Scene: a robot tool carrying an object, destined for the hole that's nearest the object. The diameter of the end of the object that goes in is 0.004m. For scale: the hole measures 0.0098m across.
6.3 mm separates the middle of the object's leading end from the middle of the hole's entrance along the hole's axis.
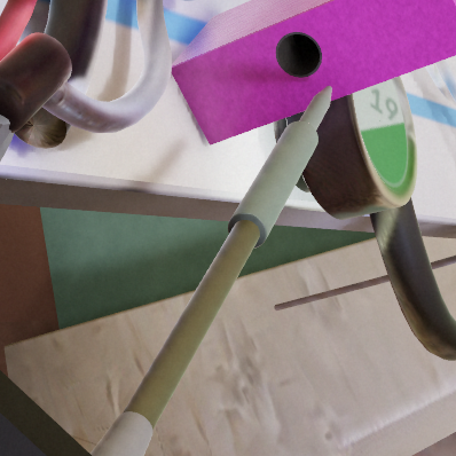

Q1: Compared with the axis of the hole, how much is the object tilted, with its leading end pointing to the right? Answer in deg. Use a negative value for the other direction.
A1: -2
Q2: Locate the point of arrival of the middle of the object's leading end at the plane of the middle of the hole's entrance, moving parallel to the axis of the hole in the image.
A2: (336, 76)
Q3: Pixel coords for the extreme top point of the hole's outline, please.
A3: (300, 34)
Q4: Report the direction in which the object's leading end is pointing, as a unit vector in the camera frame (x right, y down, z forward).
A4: [0.31, -0.54, 0.78]
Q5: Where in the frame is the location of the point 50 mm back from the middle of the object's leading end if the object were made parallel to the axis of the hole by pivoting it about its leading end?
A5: (263, 196)
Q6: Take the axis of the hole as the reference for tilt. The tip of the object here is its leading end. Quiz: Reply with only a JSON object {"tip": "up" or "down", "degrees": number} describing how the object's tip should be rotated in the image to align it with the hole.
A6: {"tip": "up", "degrees": 3}
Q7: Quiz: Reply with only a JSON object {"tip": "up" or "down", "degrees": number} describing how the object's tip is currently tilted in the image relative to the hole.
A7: {"tip": "down", "degrees": 3}
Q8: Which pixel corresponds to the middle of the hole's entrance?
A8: (298, 54)
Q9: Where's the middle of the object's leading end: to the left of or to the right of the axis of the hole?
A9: Right
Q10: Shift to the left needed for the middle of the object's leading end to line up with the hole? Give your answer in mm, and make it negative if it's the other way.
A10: +9
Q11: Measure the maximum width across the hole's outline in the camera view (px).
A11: 43 px
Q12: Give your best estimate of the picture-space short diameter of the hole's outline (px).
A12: 39 px
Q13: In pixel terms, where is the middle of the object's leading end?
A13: (329, 88)
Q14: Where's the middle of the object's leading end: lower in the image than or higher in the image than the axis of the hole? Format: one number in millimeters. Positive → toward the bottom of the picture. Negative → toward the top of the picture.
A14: +4
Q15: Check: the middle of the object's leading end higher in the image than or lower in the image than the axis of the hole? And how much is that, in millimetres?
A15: Lower, 4 mm
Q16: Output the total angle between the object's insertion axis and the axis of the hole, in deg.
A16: 4°
